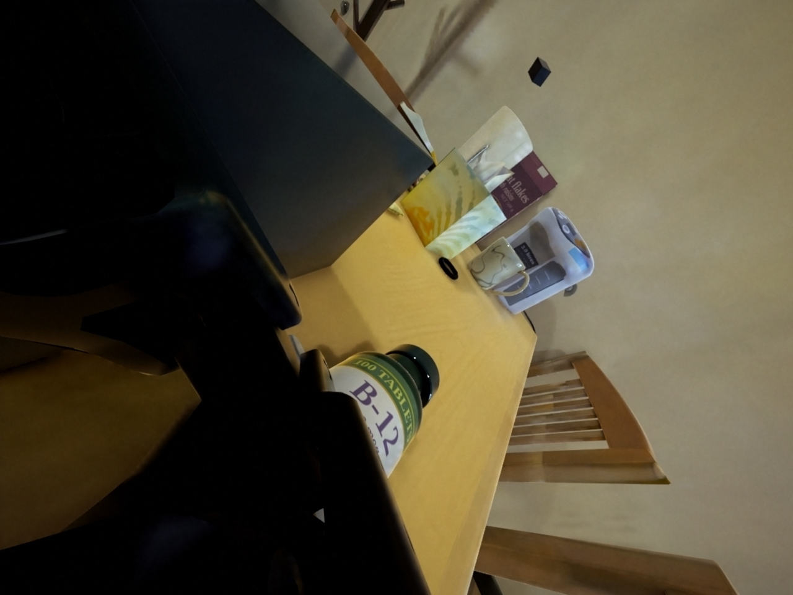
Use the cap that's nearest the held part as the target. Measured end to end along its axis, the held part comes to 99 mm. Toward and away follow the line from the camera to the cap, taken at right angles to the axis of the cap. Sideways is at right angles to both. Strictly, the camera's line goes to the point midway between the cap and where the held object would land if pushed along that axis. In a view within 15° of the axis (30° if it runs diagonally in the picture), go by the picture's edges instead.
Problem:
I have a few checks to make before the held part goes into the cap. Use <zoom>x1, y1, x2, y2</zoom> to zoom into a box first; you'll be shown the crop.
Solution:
<zoom>340, 340, 440, 440</zoom>
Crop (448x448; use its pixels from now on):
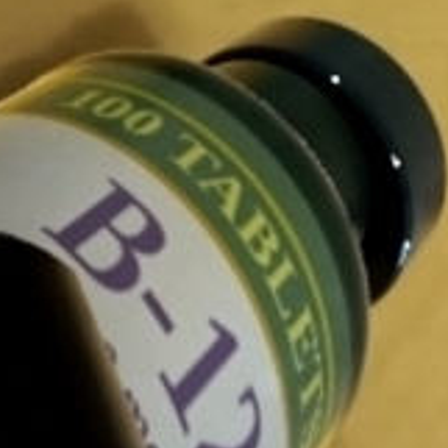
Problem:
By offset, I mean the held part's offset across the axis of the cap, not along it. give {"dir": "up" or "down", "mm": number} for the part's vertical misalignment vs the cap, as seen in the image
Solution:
{"dir": "up", "mm": 2.5}
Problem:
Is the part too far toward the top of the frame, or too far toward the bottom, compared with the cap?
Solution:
Too far toward the top
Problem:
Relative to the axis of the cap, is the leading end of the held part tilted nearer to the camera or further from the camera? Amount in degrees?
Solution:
1 degree further
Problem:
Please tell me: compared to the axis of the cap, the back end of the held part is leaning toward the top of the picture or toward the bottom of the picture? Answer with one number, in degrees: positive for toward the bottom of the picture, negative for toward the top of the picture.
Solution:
1
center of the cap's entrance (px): (273, 188)
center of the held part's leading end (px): (264, 170)
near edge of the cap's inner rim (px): (344, 124)
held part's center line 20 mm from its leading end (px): (185, 243)
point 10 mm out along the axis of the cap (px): (236, 223)
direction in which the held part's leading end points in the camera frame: [0.48, -0.13, 0.87]
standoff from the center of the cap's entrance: 1.1 mm
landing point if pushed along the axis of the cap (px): (268, 166)
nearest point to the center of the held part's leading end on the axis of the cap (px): (269, 192)
